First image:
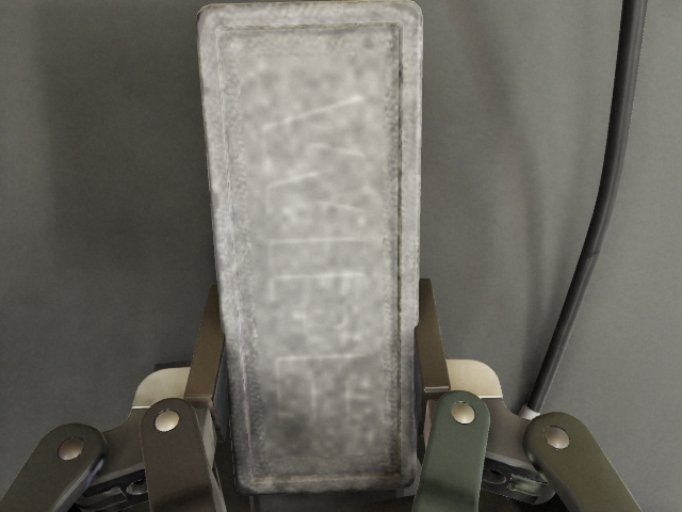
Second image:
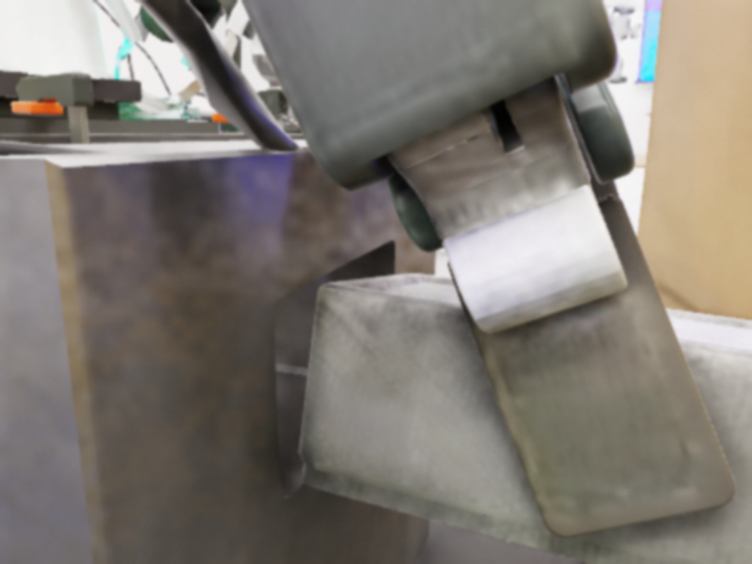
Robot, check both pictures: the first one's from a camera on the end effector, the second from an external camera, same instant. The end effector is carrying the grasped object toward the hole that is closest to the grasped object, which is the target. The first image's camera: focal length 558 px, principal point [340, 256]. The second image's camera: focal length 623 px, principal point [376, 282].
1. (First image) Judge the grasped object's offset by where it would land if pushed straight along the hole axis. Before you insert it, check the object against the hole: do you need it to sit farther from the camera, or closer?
Closer
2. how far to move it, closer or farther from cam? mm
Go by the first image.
closer, 1.5 mm
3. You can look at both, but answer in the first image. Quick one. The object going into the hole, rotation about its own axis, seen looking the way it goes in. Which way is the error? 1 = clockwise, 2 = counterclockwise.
1
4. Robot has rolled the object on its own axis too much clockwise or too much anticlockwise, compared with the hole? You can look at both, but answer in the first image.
clockwise
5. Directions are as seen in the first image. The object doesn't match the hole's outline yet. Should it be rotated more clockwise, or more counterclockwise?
It should be rotated more counterclockwise.
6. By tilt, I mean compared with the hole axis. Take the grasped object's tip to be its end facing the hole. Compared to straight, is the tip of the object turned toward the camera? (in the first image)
Yes
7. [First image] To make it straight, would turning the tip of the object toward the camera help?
No
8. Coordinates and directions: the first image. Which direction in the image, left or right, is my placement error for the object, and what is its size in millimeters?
Left, 2.4 mm
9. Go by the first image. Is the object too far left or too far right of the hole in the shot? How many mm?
Left, 2.4 mm
